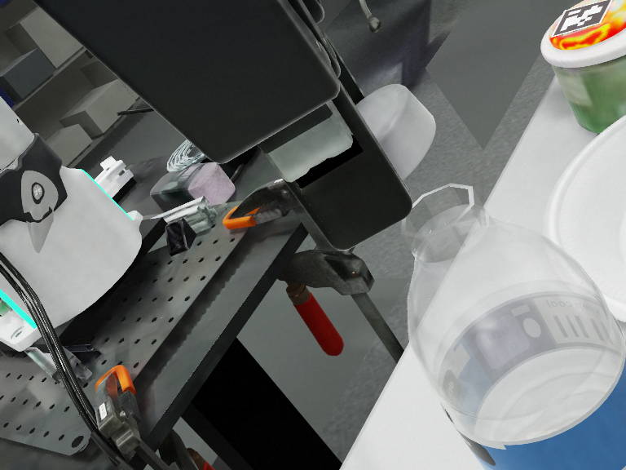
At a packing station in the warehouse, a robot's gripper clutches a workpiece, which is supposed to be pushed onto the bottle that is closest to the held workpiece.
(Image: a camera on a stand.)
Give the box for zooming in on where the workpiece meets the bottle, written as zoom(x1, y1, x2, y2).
zoom(250, 80, 570, 400)
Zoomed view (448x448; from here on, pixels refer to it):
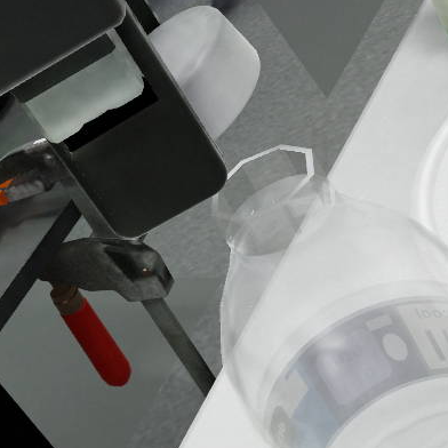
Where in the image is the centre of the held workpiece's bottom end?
(197,110)
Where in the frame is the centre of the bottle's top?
(261,182)
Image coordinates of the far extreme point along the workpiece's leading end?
(180,81)
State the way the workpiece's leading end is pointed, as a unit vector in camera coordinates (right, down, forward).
[0.69, 0.60, 0.41]
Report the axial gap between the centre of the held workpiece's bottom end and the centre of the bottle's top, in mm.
29.0
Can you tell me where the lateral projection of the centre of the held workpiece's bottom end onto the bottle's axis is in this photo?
(195,71)
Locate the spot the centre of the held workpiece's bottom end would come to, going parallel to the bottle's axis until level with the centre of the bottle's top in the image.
(267,227)
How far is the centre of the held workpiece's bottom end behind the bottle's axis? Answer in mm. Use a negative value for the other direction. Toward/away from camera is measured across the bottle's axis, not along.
-15.3
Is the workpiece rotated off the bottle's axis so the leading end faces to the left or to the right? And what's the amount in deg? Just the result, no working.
13 deg right
